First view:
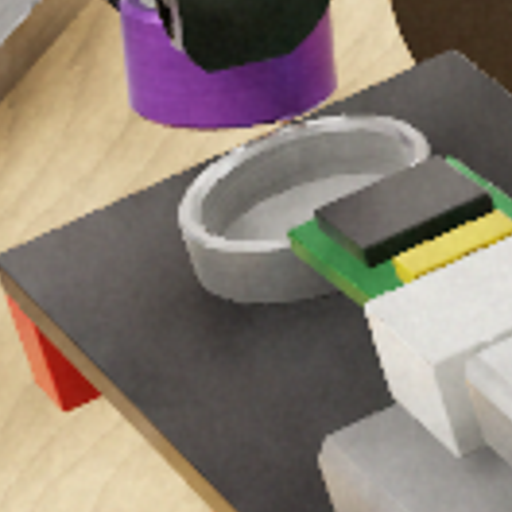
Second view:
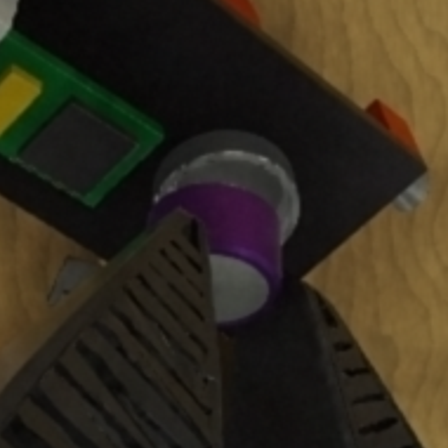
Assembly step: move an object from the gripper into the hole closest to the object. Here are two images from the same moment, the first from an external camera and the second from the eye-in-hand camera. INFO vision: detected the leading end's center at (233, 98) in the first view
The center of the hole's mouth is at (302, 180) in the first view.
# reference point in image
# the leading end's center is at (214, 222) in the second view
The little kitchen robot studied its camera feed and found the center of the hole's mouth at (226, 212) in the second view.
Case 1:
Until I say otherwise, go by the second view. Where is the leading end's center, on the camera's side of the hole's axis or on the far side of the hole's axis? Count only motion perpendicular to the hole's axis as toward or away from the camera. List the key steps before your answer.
The second view: leading end at (214, 222), hole at (226, 212)
The first view: leading end at (233, 98), hole at (302, 180)
Let g be the gap along the axis, d the offset away from the second view's camera, and s the offset to the right in the second view
s ≈ -2.0 mm
In the second view it looks 1.1 mm out along the axis: 0.66 g + 0.75 d + 0.01 s = 1.1
In the first view it looks 8.5 mm out along the axis: 0.9 g + 0.39 d + 0.2 s = 8.5
Solving: g = 14.9 mm, d = -11.7 mm
So: camera's side
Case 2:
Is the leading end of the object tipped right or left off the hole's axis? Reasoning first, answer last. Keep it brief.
Leading end at (214, 222)
10 mm back along its center line: (210, 289)
If it were straight, that would be at (220, 278)
The difference has a component of 11.1 px left
At about 7.95 px/mm, that's 11.1 / 7.95 = 1.4 mm
Its back end leans asin(1.4 / 10) = 8° that way, so its leading end points right
So: right
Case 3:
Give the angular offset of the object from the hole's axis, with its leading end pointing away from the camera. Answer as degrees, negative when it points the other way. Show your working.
Leading end at (214, 222)
10 mm back along its center line: (210, 289)
If it were straight, that would be at (220, 278)
The difference has a component of 11.7 px away from the camera
At about 6.01 px/mm, that's 11.7 / 6.01 = 1.9 mm
Its back end leans asin(1.9 / 10) = 11° that way, so its leading end points towards the camera
So: -11
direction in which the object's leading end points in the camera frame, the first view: [0.09, 0.93, 0.35]
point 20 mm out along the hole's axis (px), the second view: (239, 313)
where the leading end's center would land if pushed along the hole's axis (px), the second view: (206, 155)
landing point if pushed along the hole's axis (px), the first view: (281, 245)
